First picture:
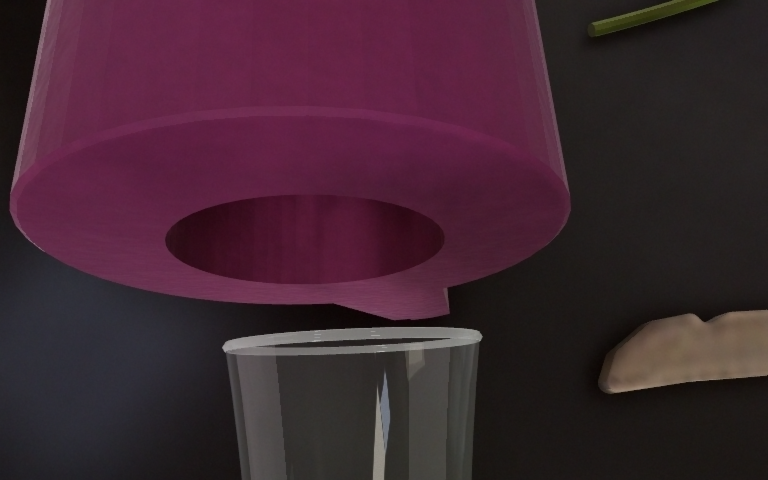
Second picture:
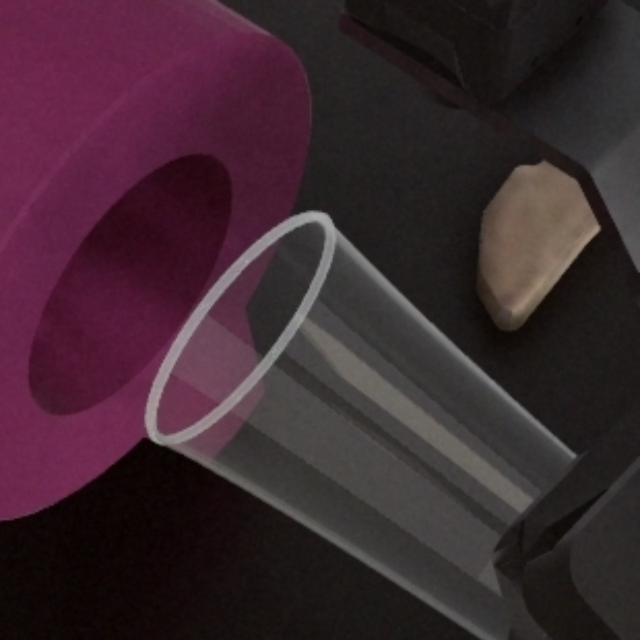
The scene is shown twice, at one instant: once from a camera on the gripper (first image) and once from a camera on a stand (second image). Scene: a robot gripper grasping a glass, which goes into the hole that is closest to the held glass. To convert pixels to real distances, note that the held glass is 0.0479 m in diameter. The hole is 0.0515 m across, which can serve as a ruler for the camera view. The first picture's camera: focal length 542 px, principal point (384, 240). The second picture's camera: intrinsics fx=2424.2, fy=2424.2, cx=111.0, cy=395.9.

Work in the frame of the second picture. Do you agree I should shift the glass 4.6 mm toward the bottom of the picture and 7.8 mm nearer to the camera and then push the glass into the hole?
Not yet. Tilt the glass's rear end 2.7° toward the top of the picture and 4.3° nearer to the camera, pivoting on its leading end. Then make that move, and slide it straight in.
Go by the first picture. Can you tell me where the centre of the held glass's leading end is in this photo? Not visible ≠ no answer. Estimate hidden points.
(354, 339)
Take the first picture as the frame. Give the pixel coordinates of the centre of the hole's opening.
(309, 249)
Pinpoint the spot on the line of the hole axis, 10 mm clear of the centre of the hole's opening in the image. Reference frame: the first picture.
(310, 301)
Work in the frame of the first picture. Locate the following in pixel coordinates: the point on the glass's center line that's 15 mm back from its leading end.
(356, 422)
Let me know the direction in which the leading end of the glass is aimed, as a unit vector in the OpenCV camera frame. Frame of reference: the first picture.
[-0.05, -0.97, 0.24]
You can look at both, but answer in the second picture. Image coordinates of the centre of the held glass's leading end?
(238, 327)
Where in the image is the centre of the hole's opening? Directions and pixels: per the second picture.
(133, 287)
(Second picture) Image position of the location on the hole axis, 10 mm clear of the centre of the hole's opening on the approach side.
(177, 318)
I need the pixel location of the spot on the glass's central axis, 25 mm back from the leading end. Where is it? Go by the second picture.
(353, 415)
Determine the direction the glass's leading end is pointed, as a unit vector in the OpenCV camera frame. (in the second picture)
[-0.74, -0.59, 0.33]
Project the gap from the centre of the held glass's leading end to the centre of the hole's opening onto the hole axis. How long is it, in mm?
16.7 mm
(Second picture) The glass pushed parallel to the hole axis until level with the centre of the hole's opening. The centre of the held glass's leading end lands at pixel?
(164, 275)
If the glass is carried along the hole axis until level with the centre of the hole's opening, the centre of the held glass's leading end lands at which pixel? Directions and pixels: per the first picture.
(351, 255)
